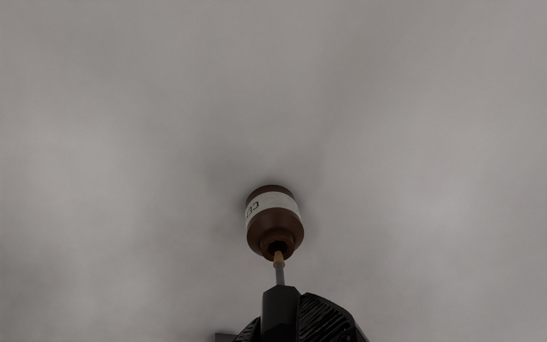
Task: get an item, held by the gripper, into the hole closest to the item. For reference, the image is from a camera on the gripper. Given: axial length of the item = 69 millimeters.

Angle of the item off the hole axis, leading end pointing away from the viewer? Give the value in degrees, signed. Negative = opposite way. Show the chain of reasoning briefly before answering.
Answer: If it were straight, the item would be seen about 42° from end-on
It's seen about 37° from end-on
Its back end leans 42 - 37 = 5° toward the viewer, so its leading end points away from the viewer
So: 5
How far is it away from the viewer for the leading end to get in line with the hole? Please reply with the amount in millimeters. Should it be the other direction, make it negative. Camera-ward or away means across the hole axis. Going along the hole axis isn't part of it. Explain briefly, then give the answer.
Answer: Leading end at (278, 252), hole at (277, 249)
Gap along the axis ≈ 2.6 mm
Pushed straight in, it lands at (277, 249)
Its miss has a component of 0.5 px toward the viewer
Scale that way ≈ 1.16 px/mm
Offset = 0.5 / 1.16 = 0.4 mm
So: 0.4
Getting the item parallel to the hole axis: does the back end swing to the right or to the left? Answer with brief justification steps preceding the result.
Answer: Leading end at (278, 252)
50 mm back along its center line: (282, 310)
If it were straight, that would be at (288, 316)
The difference has a component of 5.0 px to the left
At about 1.9 px/mm, that's 5.0 / 1.9 = 2.6 mm
Its back end leans asin(2.6 / 50) = 3° that way, so its leading end points to the right
So: right
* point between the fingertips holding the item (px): (285, 310)
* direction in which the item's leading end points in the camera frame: [-0.04, -0.40, 0.91]
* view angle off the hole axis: 42 degrees
